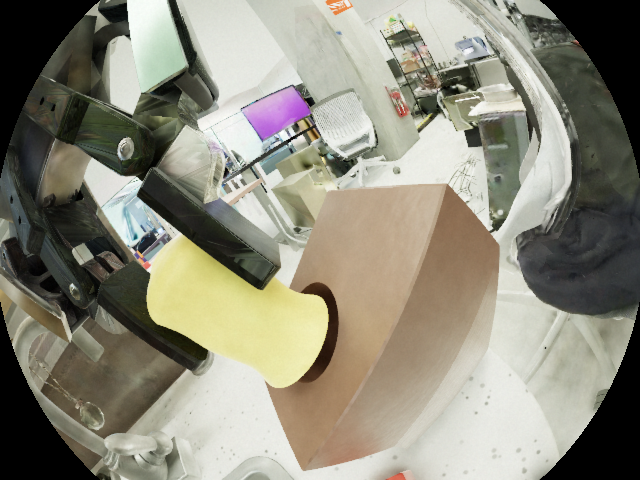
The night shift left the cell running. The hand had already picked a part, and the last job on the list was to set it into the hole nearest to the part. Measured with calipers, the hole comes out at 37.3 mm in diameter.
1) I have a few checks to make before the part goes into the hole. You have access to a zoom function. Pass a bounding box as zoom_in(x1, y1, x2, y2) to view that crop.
zoom_in(70, 150, 400, 480)
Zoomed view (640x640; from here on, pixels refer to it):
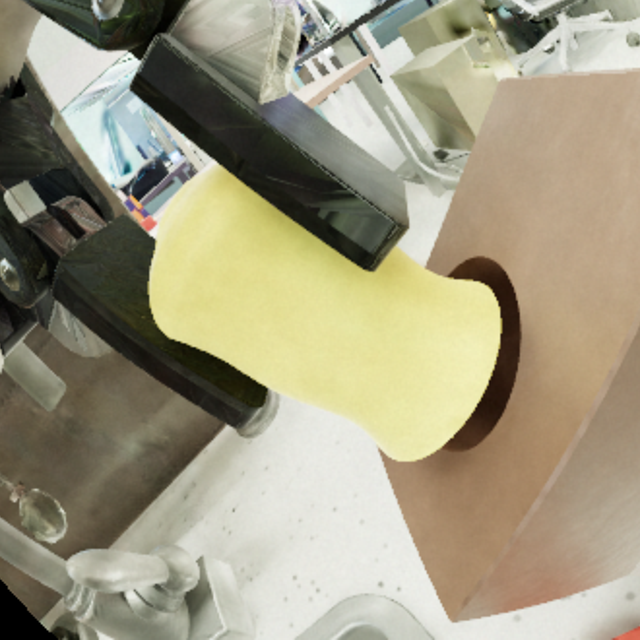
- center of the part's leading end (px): (432, 368)
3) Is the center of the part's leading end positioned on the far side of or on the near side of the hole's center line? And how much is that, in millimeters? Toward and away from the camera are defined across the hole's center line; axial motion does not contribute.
near side, 3 mm
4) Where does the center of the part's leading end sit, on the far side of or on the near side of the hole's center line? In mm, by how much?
near side, 3 mm
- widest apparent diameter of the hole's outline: 198 px
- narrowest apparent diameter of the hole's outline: 102 px
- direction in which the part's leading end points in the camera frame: [0.73, 0.59, 0.35]
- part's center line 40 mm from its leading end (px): (221, 239)
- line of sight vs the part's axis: 61.3 deg
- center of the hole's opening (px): (458, 352)
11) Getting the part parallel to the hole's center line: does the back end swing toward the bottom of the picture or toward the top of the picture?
down
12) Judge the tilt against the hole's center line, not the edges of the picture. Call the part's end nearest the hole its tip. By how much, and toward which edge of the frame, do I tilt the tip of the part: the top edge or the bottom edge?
16.0° toward the top edge
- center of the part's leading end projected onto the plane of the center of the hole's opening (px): (463, 373)
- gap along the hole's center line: 6 mm
